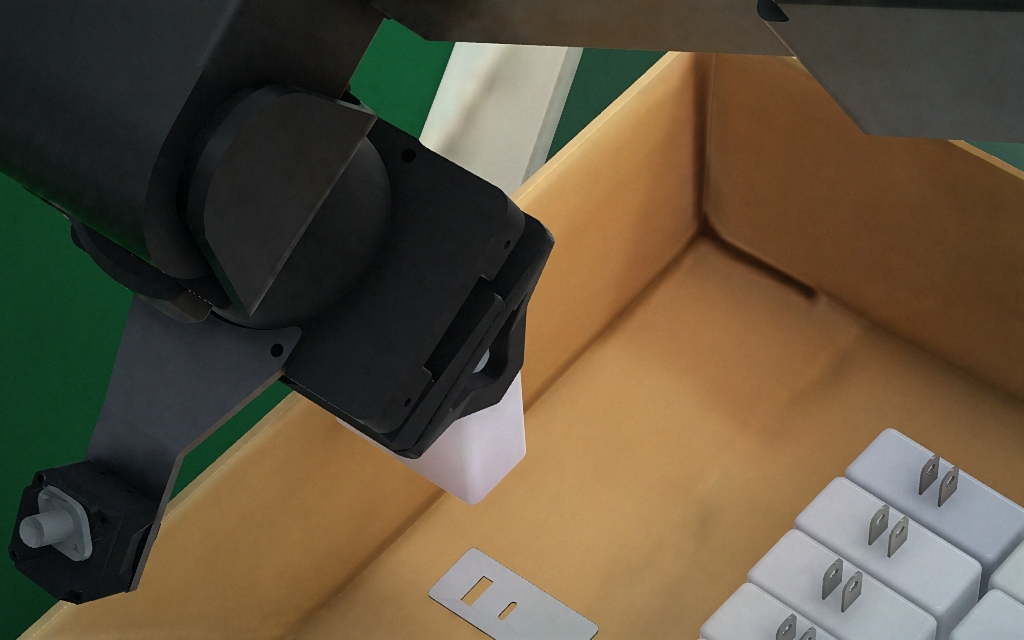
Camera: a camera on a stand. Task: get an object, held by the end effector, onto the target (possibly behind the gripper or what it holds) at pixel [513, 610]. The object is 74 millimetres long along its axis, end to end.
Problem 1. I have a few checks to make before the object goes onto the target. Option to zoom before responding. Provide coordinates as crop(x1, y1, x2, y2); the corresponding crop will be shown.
crop(260, 170, 730, 640)
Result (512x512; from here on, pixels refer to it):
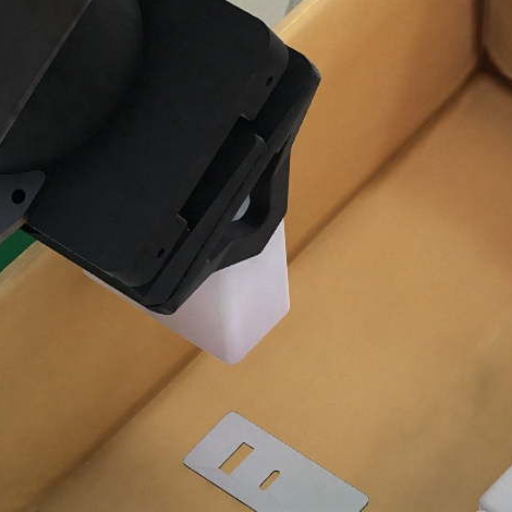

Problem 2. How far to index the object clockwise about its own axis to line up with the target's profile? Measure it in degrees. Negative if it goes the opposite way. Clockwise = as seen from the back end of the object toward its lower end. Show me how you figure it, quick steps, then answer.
Across its lower end, its midline runs from (154, 319) to (216, 258)
Matched to the target, that would run from (154, 319) to (216, 258)
So it's rolled about 0°
Final answer: 0

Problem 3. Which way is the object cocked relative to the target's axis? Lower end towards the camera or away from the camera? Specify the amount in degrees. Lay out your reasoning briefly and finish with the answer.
If it were straight, the object would be seen about 38° from end-on
It's seen about 38° from end-on
Its back end leans 38 - 38 = 0°
Final answer: 0 degrees

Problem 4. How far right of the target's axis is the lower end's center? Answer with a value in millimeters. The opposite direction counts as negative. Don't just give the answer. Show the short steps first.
Lower end at (185, 288), target at (275, 480)
Gap along the axis ≈ 77.3 mm
Pushed straight on, it lands at (203, 456)
Its miss has a component of 69.1 px left
Scale that way ≈ 3.54 px/mm
Offset = 69.1 / 3.54 = 19.5 mm
Final answer: -19.5

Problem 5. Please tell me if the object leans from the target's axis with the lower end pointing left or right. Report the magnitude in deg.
0 degrees

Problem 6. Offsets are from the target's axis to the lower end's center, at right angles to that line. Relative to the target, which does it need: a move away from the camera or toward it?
toward

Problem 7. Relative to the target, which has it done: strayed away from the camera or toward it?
away

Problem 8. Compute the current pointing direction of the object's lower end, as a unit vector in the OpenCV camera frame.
[0.05, 0.64, 0.77]
